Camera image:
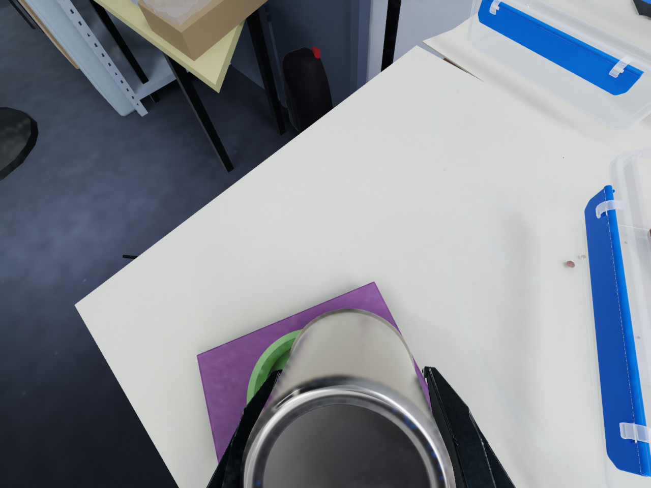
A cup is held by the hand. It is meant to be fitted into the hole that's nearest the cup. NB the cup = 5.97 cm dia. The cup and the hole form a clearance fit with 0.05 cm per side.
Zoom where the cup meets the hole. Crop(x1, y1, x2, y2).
crop(150, 128, 510, 488)
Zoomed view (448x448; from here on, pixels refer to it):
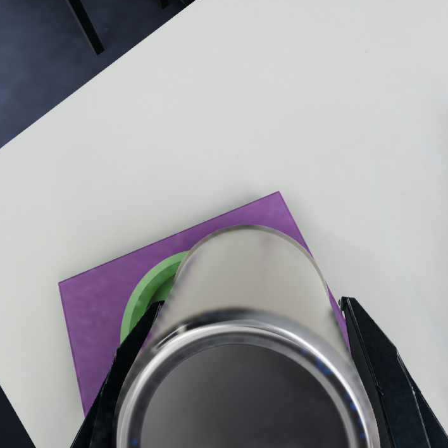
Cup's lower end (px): (248, 304)
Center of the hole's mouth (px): (199, 330)
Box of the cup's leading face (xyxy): [171, 224, 329, 386]
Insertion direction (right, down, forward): [0.06, 0.45, 0.89]
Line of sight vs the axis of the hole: 6°
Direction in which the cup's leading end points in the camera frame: [0.09, 0.08, 0.99]
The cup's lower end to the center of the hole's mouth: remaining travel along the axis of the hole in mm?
Can't tell exactly from nearly end-on: probably 16 to 35 mm. A side view would settle it.
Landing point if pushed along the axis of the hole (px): (248, 308)
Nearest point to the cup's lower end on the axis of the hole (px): (192, 329)
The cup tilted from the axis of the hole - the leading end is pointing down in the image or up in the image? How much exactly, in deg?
22° up
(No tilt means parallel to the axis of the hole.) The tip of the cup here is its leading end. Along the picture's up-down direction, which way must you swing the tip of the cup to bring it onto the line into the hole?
Downward
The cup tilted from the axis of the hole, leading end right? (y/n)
Yes
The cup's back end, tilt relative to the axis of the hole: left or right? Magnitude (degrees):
2° left
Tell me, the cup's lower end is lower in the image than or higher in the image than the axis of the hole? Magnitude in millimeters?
8.4 mm higher
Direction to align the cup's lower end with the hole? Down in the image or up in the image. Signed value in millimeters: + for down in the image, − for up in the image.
8.4
